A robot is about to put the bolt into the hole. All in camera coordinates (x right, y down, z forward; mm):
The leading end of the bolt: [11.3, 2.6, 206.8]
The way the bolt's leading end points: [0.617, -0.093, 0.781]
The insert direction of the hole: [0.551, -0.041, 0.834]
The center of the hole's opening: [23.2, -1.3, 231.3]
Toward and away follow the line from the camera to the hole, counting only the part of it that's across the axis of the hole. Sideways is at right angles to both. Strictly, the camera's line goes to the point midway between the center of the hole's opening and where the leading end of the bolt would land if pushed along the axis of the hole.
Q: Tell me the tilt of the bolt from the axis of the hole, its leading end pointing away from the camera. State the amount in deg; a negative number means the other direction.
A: -5
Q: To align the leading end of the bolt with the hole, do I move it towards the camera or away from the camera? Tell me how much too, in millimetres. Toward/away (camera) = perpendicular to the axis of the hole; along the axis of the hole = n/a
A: away, 3 mm
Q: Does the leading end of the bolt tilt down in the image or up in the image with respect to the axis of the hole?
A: up
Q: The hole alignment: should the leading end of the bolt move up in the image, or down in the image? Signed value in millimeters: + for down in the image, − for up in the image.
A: -3
